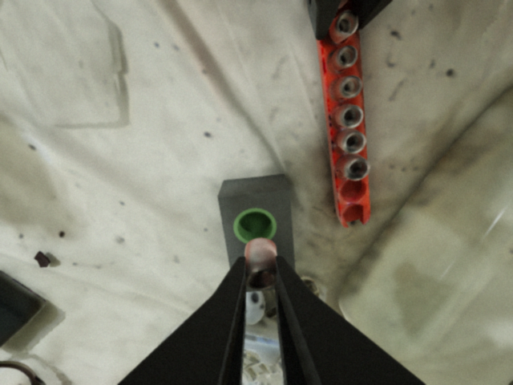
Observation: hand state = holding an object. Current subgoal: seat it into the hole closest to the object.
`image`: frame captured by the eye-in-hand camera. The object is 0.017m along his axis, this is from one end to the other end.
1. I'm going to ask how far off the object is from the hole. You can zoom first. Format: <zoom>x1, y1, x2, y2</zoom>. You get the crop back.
<zoom>210, 190, 320, 300</zoom>
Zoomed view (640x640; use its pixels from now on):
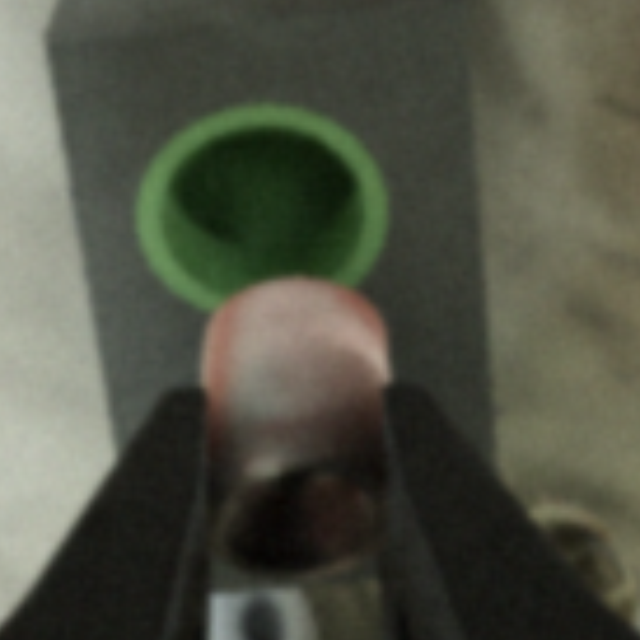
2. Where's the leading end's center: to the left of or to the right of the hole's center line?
Right
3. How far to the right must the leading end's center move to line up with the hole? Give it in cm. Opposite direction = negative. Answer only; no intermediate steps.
-0.3
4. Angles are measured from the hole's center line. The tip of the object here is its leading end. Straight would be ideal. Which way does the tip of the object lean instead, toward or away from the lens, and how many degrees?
Toward the lens, 13°
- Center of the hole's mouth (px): (262, 216)
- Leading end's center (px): (295, 343)
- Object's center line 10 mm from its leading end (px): (298, 445)
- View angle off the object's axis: 45 deg
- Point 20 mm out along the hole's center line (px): (261, 338)
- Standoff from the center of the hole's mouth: 2.1 cm
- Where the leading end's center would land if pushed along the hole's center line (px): (291, 215)
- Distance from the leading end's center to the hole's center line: 0.3 cm
